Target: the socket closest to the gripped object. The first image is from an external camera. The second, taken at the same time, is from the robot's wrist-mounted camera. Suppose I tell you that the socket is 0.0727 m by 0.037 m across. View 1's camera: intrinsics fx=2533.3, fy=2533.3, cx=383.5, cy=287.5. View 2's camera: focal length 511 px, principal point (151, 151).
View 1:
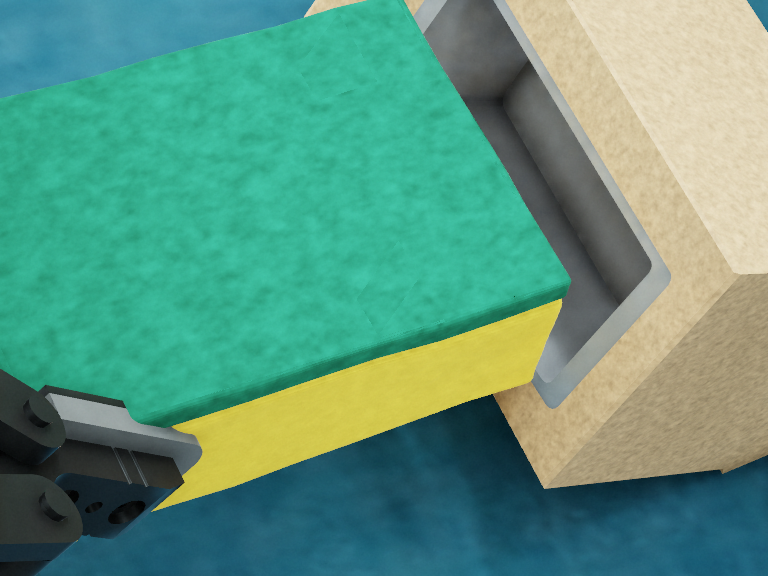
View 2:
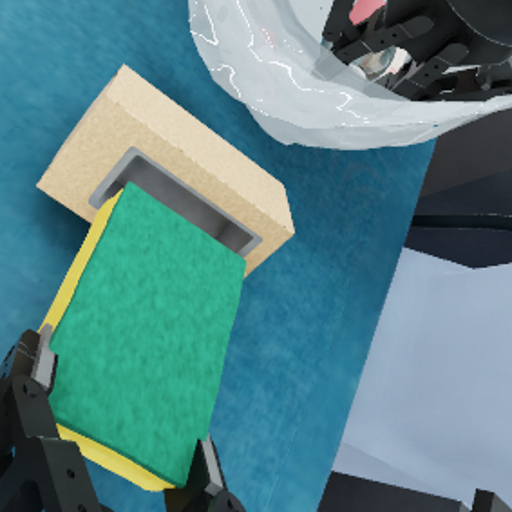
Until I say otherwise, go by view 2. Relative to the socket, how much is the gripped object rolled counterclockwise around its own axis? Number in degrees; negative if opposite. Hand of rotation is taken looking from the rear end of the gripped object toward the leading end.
0

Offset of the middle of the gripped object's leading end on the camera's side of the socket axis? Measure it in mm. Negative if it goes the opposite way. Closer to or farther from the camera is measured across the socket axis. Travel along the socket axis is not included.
-1.6

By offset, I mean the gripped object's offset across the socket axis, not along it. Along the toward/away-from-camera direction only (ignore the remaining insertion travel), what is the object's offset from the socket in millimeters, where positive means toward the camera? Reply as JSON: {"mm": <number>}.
{"mm": -1.6}

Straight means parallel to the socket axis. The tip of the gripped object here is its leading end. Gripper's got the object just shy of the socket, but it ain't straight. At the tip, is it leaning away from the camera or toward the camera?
Toward

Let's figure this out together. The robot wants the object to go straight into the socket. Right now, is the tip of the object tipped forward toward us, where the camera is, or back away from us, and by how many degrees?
Forward toward us, 20 degrees.

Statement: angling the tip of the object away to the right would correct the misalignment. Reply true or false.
false

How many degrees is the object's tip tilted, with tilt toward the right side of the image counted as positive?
10°

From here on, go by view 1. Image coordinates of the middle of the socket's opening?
(507, 176)

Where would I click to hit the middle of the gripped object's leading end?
(470, 184)

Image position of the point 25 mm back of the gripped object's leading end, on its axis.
(348, 221)

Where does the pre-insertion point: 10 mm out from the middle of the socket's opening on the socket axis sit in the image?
(467, 177)

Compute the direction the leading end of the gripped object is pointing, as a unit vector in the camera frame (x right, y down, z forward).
[0.89, -0.28, 0.37]

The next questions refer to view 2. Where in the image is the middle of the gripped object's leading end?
(171, 232)

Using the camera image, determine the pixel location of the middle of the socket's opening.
(174, 220)

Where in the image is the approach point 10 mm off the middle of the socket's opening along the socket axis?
(172, 232)

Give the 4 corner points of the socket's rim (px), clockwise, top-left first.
(137, 152), (254, 237), (206, 280), (94, 203)

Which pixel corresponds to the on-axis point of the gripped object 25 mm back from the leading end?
(155, 275)

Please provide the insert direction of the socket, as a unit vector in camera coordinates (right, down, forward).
[0.12, -0.43, 0.89]

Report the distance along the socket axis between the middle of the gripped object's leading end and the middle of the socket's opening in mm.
8.5 mm

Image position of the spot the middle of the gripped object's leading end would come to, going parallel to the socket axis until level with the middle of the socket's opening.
(173, 223)

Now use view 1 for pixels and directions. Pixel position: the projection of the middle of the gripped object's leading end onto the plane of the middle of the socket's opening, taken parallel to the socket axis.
(504, 184)

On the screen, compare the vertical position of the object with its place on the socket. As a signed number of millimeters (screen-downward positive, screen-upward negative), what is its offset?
+1.4 mm

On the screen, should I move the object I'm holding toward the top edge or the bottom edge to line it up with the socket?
top
